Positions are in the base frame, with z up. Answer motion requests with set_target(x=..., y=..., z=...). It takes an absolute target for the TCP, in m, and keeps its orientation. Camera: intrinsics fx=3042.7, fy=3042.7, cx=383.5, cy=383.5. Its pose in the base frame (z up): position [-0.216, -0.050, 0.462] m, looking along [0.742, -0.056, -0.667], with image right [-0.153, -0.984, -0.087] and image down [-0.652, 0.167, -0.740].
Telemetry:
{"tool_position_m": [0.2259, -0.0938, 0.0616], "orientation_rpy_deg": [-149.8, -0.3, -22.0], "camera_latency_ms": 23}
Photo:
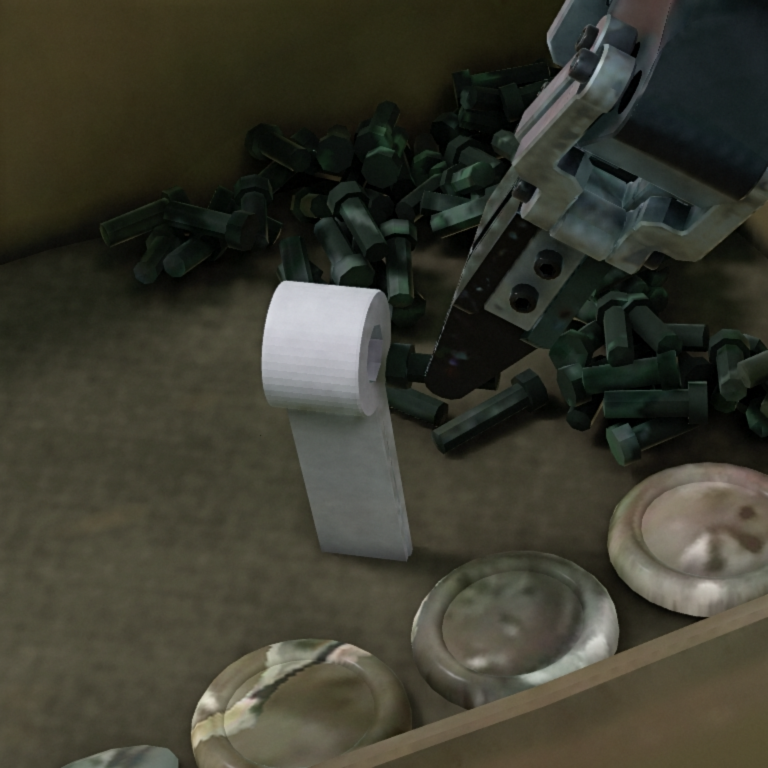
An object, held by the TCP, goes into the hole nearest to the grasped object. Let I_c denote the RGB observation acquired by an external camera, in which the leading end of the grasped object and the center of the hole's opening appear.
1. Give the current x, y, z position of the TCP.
[0.2259, -0.0938, 0.0616]
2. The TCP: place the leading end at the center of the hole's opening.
set_target(x=0.2271, y=-0.0910, z=0.0642)
